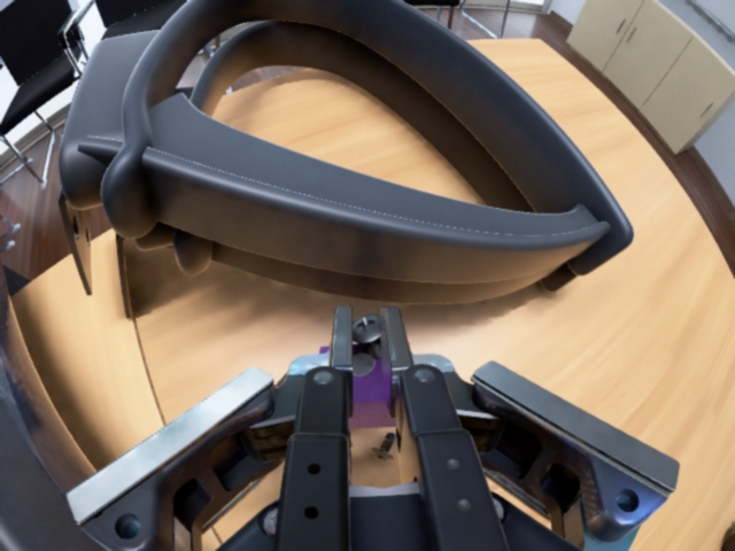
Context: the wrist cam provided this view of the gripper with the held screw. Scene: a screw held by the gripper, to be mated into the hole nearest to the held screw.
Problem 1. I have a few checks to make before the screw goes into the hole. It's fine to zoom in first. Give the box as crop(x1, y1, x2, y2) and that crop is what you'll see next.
crop(290, 290, 410, 410)
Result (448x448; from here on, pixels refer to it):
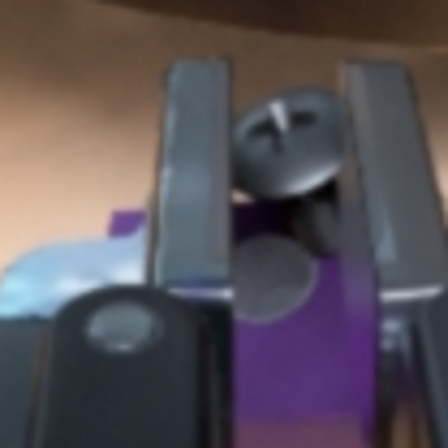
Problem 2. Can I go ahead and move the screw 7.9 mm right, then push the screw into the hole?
Not yet. That move goes the wrong way. Tilt the screw's tail end 7° towards the camera, pivoting on its leading end. Move the screw 7.9 mm left. Then push it straight in.
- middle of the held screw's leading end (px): (329, 240)
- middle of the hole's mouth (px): (265, 276)
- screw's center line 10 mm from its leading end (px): (304, 180)
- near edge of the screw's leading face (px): (337, 259)
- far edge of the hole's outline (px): (250, 239)
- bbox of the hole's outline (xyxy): [217, 235, 313, 318]
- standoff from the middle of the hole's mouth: 2.1 mm
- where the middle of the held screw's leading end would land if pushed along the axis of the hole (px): (332, 250)
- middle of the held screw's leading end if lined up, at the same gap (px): (260, 265)
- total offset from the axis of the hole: 7.9 mm
